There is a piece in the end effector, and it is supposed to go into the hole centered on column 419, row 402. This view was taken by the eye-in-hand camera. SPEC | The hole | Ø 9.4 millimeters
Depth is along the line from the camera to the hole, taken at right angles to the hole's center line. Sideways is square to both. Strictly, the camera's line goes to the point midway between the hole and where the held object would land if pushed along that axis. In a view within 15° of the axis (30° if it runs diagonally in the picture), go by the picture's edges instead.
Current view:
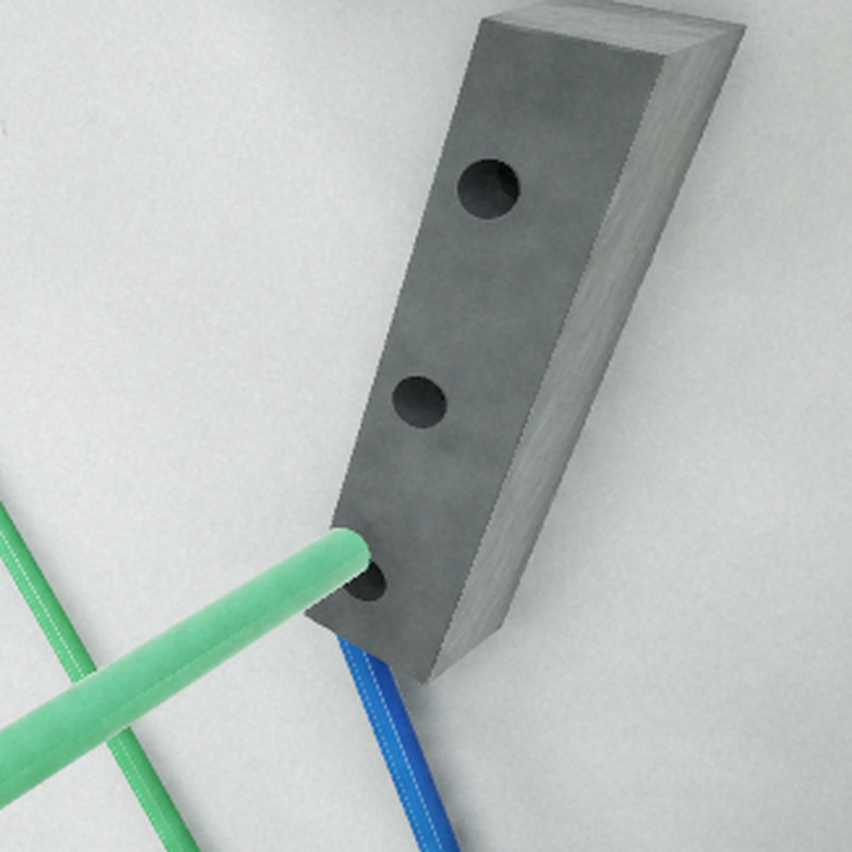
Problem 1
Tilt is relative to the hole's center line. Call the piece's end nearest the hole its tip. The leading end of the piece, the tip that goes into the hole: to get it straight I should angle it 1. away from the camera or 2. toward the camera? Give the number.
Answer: 2
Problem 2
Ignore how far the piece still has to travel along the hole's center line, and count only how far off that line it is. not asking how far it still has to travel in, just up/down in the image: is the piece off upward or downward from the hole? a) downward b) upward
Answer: a
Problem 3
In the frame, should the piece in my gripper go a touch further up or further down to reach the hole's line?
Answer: up
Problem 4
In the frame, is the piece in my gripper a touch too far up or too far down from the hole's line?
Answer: down
